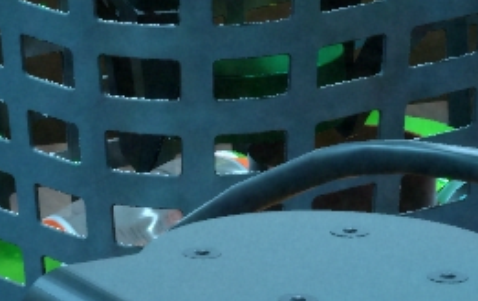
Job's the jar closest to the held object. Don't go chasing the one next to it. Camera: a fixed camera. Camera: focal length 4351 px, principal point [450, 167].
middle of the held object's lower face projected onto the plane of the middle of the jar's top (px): [241, 158]
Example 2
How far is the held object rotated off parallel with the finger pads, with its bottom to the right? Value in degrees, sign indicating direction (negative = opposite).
0
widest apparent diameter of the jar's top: 189 px
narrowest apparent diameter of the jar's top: 54 px
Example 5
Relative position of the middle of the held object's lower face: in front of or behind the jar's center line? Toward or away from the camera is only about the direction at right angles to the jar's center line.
in front
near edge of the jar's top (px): [343, 176]
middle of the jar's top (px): [342, 149]
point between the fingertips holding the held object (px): [236, 145]
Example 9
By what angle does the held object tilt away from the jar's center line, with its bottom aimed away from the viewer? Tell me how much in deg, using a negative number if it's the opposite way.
-1
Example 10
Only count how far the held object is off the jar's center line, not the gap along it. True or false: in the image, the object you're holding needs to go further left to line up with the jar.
False
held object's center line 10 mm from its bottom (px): [239, 84]
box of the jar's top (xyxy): [247, 122, 436, 176]
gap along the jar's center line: 13.6 mm
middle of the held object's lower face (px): [240, 116]
